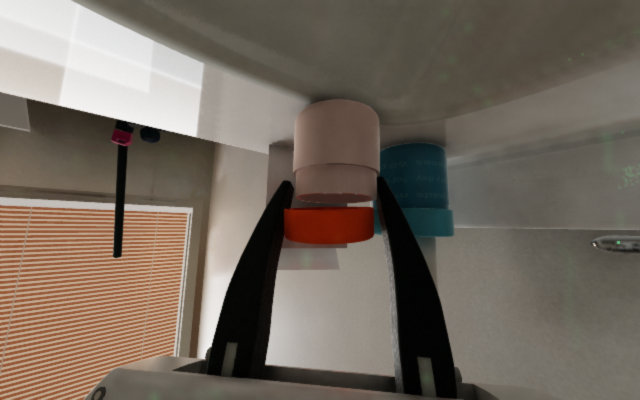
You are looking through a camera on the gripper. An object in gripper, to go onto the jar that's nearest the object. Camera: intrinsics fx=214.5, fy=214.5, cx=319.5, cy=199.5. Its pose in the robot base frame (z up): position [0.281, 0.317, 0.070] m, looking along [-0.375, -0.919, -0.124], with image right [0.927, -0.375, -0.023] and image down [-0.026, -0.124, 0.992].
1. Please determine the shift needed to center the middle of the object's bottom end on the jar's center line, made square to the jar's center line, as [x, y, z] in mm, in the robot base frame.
[4.0, -1.8, 0.0]
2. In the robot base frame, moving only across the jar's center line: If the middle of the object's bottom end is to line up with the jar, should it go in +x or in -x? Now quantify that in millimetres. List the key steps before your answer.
Move right ≈ 4.4 mm, along [0.95, -0.33, 0.00]
Move away from the camera ≈ 0.4 mm, along [-0.33, -0.95, 0.00]
x: 4.4 × 0.95 + 0.4 × -0.33 = 4.0 mm
Answer: +x, 4.0 mm
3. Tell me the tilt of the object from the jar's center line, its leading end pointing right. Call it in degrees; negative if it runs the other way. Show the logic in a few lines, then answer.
Leading end at [328, 208]
10 mm back along its center line: [328, 223]
If it were straight, that would be at [328, 224]
The difference has a component of 0.6 px right
At about 1.6 px/mm, that's 0.6 / 1.6 = 0.4 mm
Its back end leans asin(0.4 / 10) = 2° that way, so its leading end points left
Answer: -2
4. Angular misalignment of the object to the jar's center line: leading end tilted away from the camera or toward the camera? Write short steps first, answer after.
If it were straight, the object would be seen about 85° from end-on
It's seen about 92° from end-on
Its back end leans 92 - 85 = 7° away from the camera, so its leading end points toward the camera
Answer: Toward
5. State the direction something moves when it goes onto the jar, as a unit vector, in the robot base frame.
[0.00, 0.00, -1.00]
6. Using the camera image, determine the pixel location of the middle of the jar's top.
[335, 199]
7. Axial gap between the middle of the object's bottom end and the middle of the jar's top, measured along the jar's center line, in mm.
5.8 mm
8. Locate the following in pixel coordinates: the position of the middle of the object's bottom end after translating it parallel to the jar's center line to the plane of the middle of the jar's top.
[328, 198]
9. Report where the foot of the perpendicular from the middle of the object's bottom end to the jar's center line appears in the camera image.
[335, 208]
